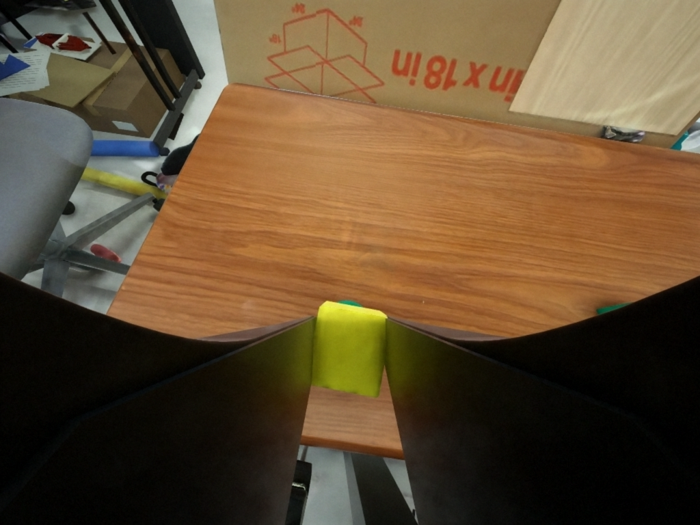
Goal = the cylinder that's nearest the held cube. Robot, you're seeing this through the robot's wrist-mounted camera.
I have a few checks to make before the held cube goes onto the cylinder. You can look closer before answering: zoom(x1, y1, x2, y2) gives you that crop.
zoom(280, 270, 410, 400)
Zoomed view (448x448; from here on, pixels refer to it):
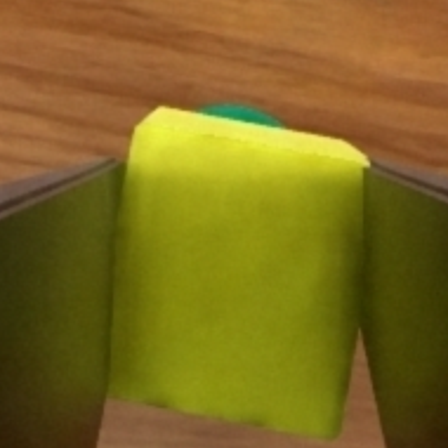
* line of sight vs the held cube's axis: 12°
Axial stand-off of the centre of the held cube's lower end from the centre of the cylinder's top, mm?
Hard to tell from nearly end-on: probably 0 to 11 mm. A look from the side would help.
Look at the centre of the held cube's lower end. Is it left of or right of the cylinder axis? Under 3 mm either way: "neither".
neither
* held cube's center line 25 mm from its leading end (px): (232, 273)
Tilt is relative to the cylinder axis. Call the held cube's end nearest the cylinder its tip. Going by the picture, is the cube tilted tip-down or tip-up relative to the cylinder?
tip-up
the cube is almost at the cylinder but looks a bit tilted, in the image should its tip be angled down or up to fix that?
its tip should be angled down.
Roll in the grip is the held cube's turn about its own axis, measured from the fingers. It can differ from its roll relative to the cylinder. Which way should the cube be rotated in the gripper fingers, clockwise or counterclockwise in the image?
Counterclockwise
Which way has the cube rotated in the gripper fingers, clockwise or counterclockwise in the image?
Clockwise
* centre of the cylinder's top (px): (227, 198)
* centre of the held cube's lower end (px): (233, 226)
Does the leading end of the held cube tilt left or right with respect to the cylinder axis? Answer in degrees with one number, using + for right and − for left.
+3
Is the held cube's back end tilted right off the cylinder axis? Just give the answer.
no
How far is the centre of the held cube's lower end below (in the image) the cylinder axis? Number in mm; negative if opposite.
+5
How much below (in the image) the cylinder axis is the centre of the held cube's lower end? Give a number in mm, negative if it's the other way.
+5
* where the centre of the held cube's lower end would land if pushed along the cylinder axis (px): (230, 229)
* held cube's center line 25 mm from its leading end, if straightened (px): (244, 206)
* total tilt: 17°
